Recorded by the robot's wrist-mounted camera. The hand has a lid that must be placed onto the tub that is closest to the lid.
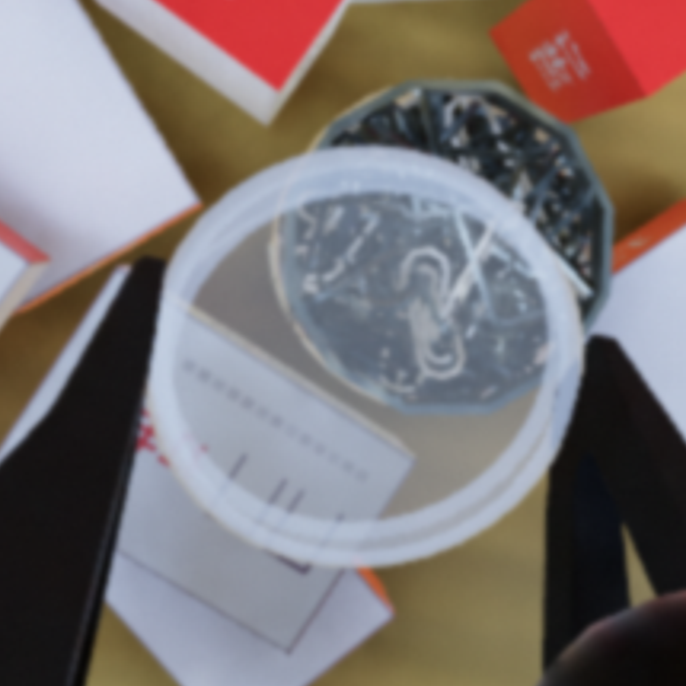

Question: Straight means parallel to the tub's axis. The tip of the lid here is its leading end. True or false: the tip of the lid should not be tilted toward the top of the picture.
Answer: True

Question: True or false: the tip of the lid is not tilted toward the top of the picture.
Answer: False

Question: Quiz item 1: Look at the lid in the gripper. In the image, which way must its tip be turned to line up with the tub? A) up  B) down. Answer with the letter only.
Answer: B

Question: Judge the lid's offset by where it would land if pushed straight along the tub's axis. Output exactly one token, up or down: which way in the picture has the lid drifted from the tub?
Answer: down

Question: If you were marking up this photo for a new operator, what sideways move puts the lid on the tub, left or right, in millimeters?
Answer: Right, 15 mm

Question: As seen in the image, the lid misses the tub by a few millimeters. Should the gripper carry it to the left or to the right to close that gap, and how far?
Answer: To the right, 15 mm
